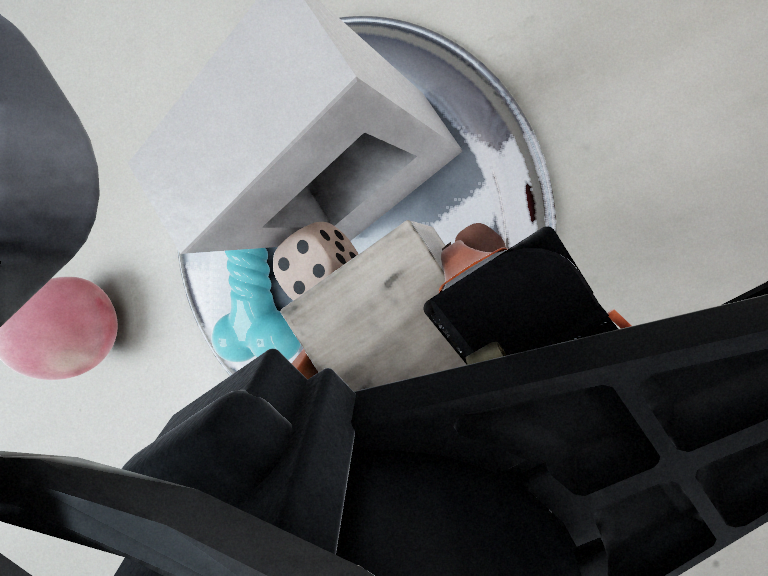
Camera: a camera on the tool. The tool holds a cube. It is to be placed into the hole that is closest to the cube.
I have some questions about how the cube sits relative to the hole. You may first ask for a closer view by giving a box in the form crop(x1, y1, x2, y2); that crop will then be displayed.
crop(130, 50, 570, 490)
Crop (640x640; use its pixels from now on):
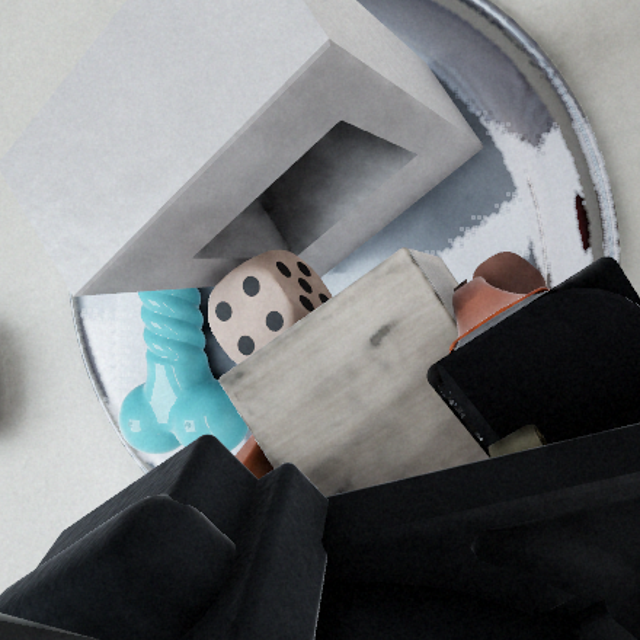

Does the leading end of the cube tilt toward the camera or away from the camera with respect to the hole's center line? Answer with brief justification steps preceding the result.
If it were straight, the cube would be seen about 80° from end-on
It's seen about 83° from end-on
Its rear end leans 83 - 80 = 3° away from the camera, so its leading end points toward the camera
So: toward

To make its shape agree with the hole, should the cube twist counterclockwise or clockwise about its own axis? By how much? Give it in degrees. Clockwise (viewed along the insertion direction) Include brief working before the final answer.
Across its leading end, its midline runs from [263, 364] to [425, 251]
Matched to the hole, that would run from [270, 362] to [421, 251]
So it's rolled about 9° clockwise
So: 9 degrees counterclockwise

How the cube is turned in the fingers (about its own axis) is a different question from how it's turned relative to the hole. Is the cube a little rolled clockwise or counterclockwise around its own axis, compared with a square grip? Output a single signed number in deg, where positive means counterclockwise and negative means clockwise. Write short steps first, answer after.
Across its leading end, its midline runs from [263, 364] to [425, 251]
Square in the fingers, that would run from [265, 364] to [424, 251]
So it's rolled about 2° clockwise
So: -2

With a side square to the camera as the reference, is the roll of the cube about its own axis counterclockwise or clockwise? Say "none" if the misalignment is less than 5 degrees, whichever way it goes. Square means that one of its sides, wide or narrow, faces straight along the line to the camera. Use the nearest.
counterclockwise

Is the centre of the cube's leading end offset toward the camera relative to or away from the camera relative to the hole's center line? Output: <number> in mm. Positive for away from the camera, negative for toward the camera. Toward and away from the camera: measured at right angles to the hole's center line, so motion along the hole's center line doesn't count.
-18.5

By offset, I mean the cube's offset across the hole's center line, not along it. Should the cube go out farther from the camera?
Yes
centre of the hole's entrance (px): [313, 202]
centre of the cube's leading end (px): [341, 310]
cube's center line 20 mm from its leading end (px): [387, 382]
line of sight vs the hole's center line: 70 degrees
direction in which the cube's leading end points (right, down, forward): [-0.54, -0.84, 0.06]
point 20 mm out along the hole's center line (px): [353, 263]
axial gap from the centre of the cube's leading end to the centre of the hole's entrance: 32.3 mm
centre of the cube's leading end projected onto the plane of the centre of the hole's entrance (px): [269, 198]
